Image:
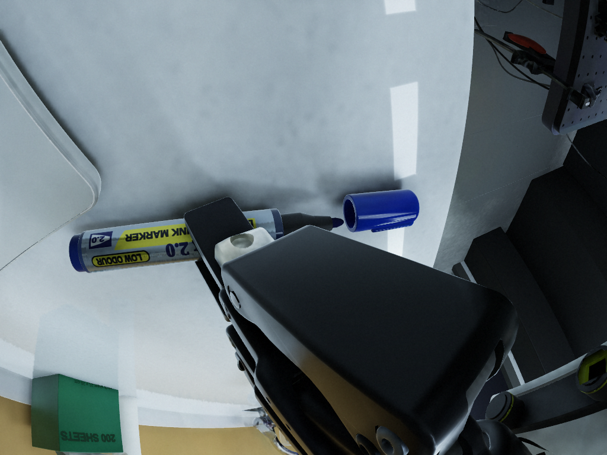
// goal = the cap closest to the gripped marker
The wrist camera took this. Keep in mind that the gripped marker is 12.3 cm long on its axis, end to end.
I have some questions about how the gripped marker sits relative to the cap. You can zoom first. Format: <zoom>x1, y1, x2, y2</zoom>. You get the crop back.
<zoom>280, 170, 380, 270</zoom>
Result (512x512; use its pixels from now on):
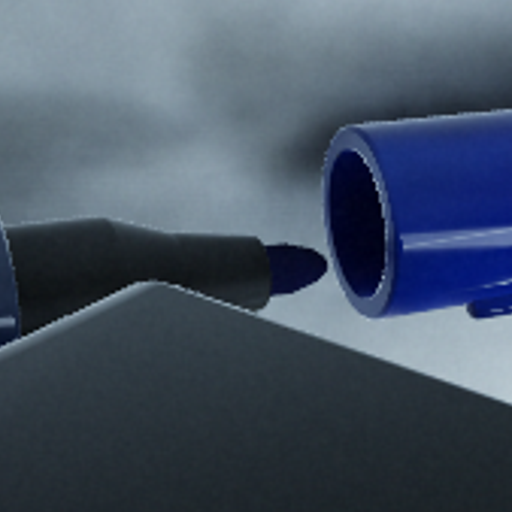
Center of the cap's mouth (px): (356, 223)
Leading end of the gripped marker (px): (327, 264)
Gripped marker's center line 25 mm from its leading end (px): (62, 295)
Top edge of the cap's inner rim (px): (345, 148)
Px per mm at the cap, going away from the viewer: 4.0
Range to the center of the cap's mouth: 13.4 cm
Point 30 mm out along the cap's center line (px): (29, 268)
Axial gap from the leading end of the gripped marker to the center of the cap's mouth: 2.7 mm
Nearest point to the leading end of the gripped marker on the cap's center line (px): (329, 227)
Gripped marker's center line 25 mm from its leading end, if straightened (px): (57, 302)
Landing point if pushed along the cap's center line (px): (354, 260)

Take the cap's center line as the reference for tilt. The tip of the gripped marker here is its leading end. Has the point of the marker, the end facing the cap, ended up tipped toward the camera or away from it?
Away from it

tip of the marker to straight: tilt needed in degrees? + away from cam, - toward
-5°

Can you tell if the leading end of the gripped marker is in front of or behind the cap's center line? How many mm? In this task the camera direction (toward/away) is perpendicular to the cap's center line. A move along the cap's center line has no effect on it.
Behind, 1.9 mm
